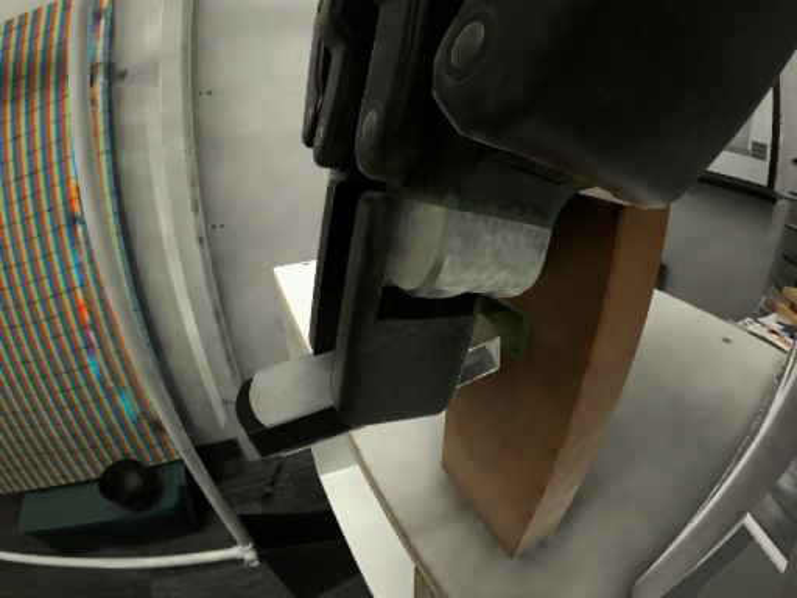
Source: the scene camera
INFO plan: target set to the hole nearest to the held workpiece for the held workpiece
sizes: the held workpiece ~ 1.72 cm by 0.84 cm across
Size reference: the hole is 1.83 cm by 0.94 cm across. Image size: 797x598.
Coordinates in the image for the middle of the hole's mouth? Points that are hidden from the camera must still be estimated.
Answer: (494, 318)

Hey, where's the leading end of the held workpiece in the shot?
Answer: (488, 328)

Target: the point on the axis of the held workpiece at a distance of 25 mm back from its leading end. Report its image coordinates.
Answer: (387, 368)

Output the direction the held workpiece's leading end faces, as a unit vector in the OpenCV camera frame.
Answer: [0.90, -0.30, 0.31]

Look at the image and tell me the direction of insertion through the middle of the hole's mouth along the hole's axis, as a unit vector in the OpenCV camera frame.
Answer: [0.91, -0.19, 0.36]

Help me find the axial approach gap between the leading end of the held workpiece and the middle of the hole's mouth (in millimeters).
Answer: 2

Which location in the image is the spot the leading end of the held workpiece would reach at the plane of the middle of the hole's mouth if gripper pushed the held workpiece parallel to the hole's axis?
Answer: (495, 326)

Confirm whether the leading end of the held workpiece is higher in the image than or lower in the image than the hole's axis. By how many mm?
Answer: 2 mm lower

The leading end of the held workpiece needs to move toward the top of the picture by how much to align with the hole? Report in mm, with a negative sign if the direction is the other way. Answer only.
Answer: 2

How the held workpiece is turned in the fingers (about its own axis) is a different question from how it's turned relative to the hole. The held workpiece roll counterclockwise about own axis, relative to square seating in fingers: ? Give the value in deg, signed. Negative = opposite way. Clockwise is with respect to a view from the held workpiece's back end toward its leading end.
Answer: 0.3

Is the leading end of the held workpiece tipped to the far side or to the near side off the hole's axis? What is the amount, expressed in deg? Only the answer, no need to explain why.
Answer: 3.8° to the near side

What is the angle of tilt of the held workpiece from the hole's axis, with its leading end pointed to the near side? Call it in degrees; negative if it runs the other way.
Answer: 3.8
